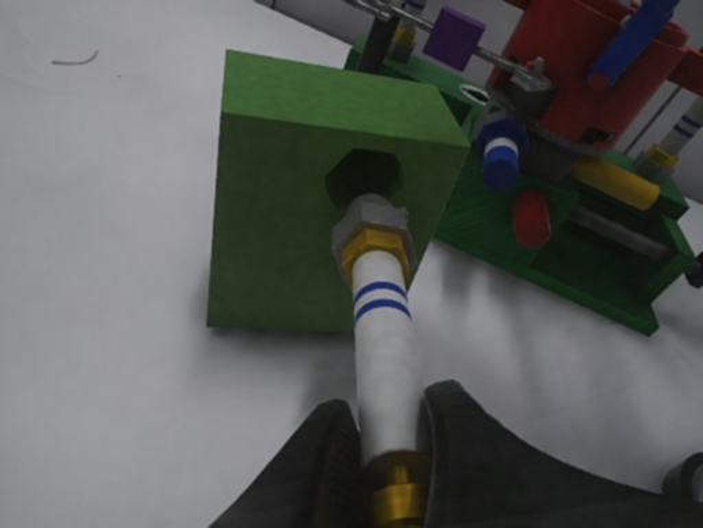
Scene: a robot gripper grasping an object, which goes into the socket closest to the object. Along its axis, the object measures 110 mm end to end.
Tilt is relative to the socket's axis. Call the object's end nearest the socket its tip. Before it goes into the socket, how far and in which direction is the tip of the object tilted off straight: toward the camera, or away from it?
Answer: 12° away from the camera
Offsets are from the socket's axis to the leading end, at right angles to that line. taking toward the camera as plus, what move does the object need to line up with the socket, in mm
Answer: +6.4 mm
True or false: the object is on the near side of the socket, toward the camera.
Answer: False
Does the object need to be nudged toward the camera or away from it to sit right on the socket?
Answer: Toward it
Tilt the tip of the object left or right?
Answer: Left
